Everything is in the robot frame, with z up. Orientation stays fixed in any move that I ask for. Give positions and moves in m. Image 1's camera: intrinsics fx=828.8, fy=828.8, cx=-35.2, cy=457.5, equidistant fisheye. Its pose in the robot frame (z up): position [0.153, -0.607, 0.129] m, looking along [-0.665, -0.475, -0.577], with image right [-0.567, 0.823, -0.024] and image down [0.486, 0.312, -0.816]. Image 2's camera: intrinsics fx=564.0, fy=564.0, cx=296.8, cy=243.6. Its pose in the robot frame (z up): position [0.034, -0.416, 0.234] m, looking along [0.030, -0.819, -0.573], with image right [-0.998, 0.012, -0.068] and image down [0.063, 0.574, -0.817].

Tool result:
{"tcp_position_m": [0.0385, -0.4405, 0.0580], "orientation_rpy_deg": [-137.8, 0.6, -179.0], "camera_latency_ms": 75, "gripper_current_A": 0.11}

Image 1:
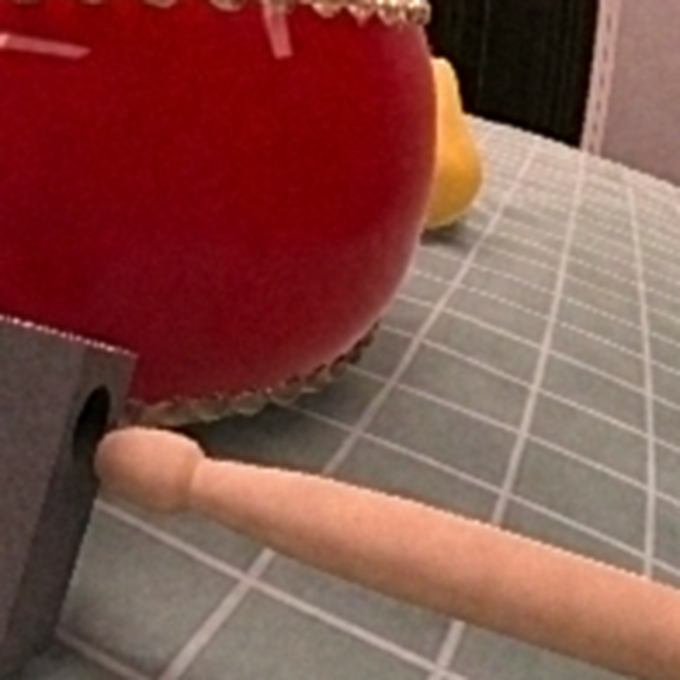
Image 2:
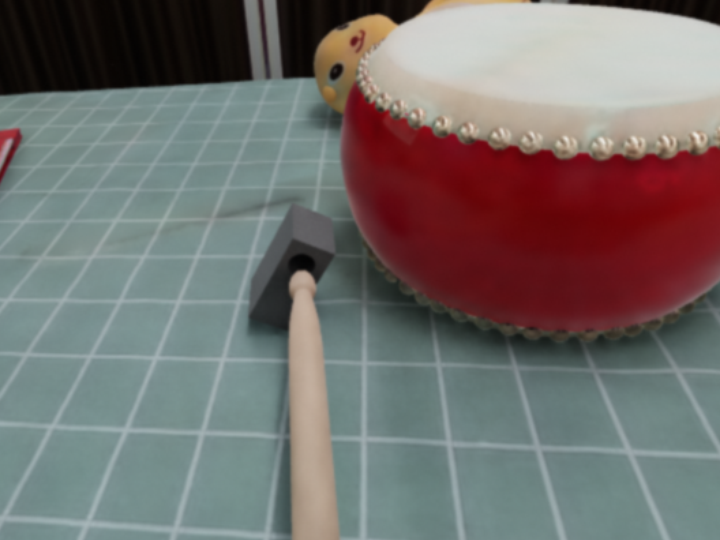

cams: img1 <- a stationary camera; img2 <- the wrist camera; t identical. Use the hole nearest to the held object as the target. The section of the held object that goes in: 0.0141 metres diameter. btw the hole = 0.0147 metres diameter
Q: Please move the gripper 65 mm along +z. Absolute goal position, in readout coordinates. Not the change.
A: [0.0385, -0.4405, 0.1230]
